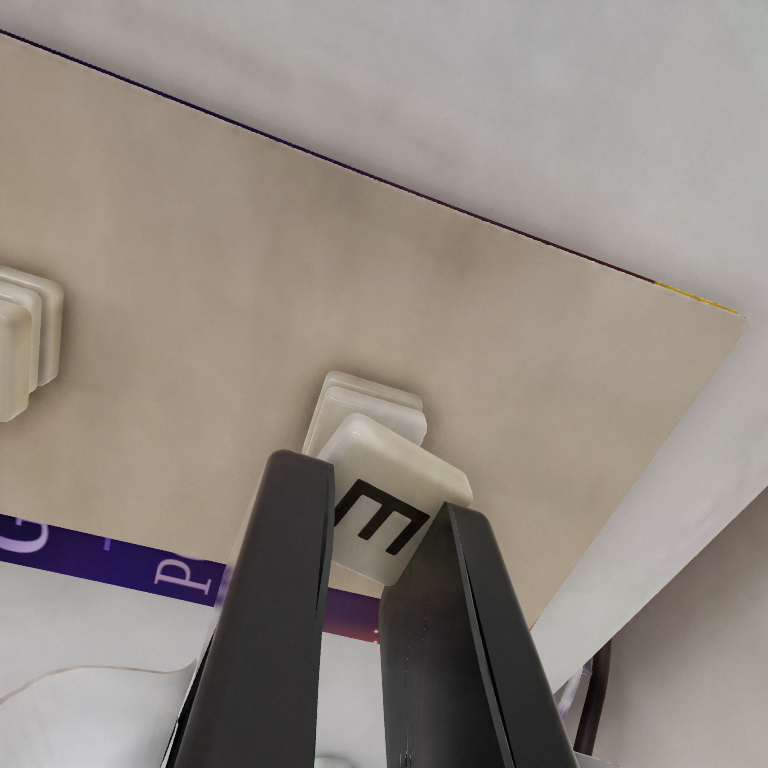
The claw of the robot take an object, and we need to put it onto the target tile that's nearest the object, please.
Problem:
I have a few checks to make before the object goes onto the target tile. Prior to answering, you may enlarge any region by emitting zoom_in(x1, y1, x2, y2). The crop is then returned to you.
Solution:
zoom_in(170, 140, 570, 540)
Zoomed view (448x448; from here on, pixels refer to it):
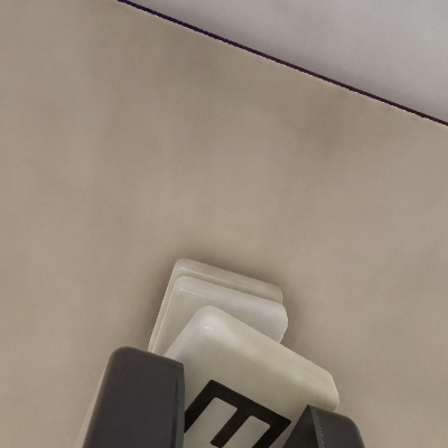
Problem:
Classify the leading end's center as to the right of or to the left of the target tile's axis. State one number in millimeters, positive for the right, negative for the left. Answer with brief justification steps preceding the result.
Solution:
Leading end at (227, 395), target tile at (215, 352)
Gap along the axis ≈ 20.7 mm
Pushed straight on, it lands at (226, 311)
Its miss has a component of 10.1 px to the right
Scale that way ≈ 6.23 px/mm
Offset = 10.1 / 6.23 = 1.6 mm
Answer: 1.6
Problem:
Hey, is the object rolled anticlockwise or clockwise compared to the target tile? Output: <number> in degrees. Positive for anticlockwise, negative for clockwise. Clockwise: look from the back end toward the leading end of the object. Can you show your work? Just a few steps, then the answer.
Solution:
Across its leading end, its midline runs from (159, 359) to (289, 427)
Matched to the target tile, that would run from (150, 376) to (299, 413)
So it's rolled about 16° clockwise
Answer: -16
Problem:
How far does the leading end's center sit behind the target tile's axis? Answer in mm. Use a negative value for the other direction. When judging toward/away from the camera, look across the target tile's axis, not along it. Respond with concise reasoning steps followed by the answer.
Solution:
Leading end at (227, 395), target tile at (215, 352)
Gap along the axis ≈ 20.7 mm
Pushed straight on, it lands at (226, 311)
Its miss has a component of 40.9 px toward the viewer
Scale that way ≈ 5.33 px/mm
Offset = 40.9 / 5.33 = 7.7 mm
Answer: -7.7
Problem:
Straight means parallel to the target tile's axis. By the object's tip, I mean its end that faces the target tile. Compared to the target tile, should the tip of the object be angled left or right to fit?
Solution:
Right.
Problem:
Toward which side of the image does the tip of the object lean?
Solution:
Left
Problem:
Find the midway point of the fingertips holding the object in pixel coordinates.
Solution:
(205, 443)
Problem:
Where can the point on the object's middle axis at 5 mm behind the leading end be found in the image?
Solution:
(228, 423)
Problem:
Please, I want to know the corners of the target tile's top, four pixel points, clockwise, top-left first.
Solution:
(175, 285), (292, 320), (251, 412), (142, 383)
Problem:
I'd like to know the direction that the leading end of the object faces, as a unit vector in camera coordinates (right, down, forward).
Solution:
[-0.06, -0.43, 0.90]
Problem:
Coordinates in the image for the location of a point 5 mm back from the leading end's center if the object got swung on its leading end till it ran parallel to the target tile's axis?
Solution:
(227, 423)
